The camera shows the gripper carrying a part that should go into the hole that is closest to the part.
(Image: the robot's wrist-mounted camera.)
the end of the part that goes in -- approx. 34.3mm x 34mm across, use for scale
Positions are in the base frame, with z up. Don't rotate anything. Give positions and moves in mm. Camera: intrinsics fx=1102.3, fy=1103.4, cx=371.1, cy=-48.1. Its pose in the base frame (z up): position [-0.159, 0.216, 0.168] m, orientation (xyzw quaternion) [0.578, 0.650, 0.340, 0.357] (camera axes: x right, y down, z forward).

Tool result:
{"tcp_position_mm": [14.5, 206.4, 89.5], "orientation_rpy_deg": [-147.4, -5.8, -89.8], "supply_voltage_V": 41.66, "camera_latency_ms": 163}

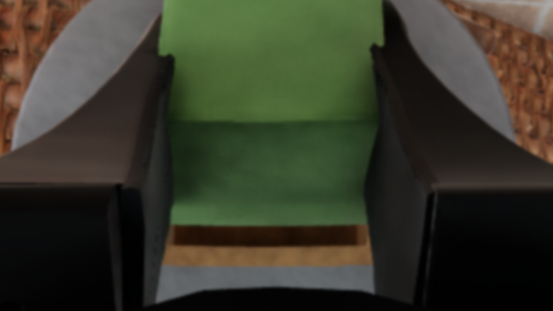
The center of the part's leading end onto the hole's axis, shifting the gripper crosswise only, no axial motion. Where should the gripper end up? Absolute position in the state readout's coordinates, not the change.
[14.5, 205.7, 87.4]
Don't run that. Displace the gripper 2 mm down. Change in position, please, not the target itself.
[0.0, 0.0, -2.0]
